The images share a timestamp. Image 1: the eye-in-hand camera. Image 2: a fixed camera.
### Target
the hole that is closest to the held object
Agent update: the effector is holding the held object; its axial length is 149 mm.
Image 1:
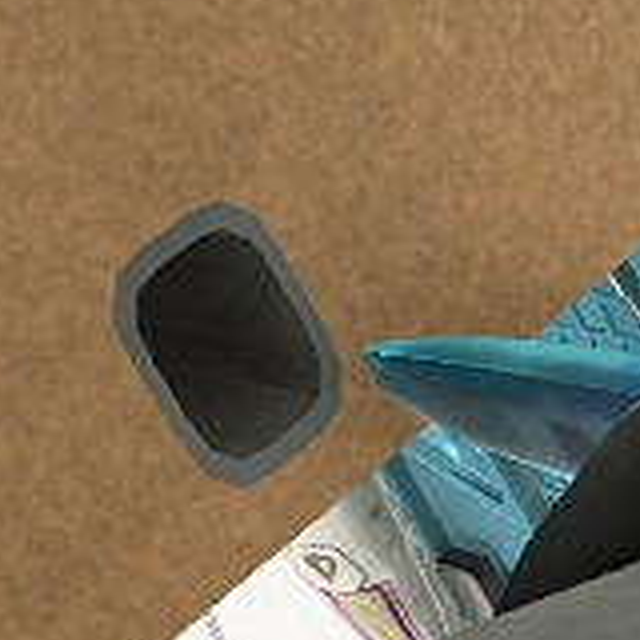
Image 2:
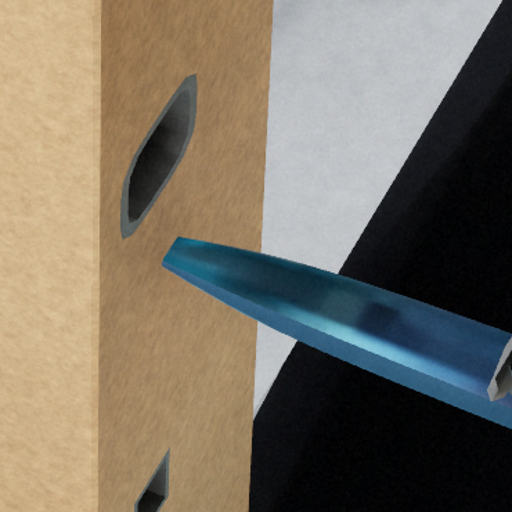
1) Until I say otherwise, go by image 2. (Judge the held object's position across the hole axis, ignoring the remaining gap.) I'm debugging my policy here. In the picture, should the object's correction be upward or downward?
Upward
